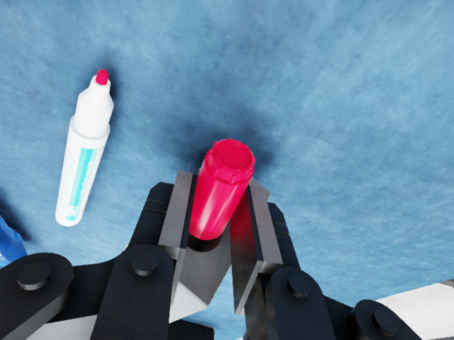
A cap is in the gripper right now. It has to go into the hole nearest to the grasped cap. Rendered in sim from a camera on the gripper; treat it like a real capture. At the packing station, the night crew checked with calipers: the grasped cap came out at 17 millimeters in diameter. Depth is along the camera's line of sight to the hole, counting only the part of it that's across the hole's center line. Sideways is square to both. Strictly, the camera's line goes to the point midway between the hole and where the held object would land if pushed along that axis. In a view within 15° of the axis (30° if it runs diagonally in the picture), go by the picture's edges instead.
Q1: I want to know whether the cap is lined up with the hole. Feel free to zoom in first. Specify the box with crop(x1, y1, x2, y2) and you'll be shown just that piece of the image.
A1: crop(130, 120, 330, 320)
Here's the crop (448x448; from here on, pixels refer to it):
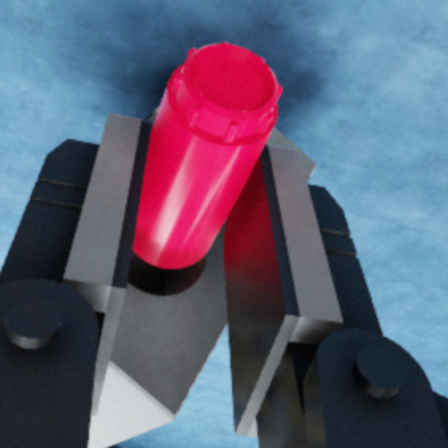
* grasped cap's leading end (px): (168, 227)
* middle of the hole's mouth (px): (157, 239)
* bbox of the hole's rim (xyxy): [103, 187, 207, 295]
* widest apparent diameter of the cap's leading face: 91 px
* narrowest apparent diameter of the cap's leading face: 80 px
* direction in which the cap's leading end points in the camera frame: [-0.26, 0.60, 0.76]
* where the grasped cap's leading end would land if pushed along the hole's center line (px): (162, 232)

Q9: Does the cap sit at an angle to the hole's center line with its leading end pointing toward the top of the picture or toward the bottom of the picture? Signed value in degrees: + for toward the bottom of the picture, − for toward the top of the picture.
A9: 12.3

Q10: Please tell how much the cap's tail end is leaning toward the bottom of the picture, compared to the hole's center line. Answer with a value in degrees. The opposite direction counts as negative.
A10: -12.3

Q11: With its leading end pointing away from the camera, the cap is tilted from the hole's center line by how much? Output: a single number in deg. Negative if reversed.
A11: 7.8

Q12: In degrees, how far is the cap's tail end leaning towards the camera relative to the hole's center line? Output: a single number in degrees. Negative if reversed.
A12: 7.8

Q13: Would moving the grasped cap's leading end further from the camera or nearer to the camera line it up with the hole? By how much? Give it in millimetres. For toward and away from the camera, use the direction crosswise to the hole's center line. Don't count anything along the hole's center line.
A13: 2 mm nearer

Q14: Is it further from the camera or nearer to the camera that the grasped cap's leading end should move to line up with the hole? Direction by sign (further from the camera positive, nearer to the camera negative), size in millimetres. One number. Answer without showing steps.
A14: -2
